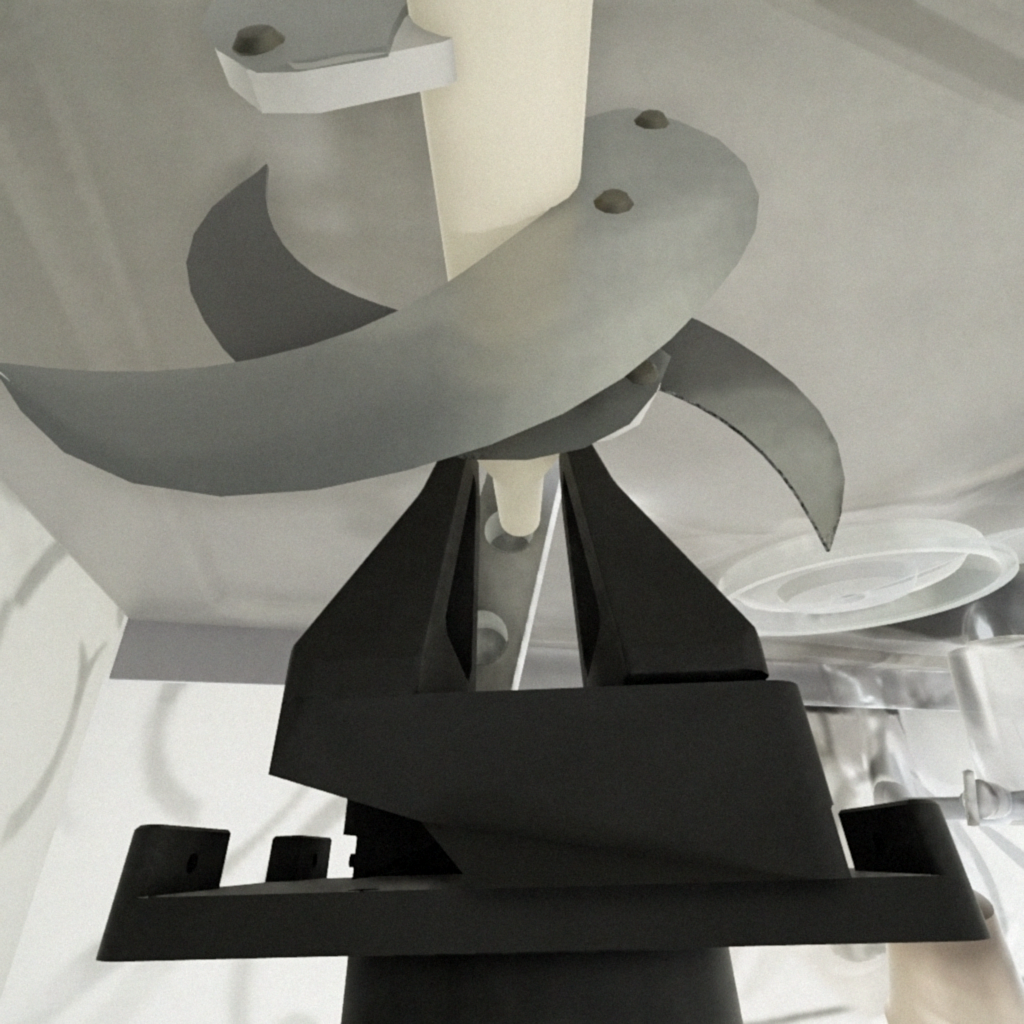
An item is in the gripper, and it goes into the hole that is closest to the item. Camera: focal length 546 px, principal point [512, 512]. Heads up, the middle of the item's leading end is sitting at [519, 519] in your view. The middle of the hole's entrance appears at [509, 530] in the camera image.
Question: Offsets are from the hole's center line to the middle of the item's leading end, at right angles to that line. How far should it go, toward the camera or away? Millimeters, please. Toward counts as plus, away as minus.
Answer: +2.2 mm

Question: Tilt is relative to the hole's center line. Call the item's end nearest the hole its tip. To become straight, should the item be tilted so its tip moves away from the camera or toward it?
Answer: It should be tilted so its tip moves away from the camera.

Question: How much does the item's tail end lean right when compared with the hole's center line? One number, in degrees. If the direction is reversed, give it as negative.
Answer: -1

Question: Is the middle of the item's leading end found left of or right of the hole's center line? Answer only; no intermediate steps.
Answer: Right

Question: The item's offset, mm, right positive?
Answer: 3.3 mm

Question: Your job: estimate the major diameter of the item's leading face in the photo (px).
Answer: 40

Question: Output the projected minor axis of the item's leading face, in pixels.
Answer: 34

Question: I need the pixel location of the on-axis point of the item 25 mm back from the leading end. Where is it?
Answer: [518, 470]

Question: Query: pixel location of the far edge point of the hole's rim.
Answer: [508, 508]

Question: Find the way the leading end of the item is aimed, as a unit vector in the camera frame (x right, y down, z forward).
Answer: [0.03, 0.53, 0.85]

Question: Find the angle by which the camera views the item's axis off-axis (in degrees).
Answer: 31

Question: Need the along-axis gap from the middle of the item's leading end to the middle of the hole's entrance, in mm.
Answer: 3.0

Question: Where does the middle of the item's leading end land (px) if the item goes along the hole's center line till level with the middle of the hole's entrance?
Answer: [519, 523]
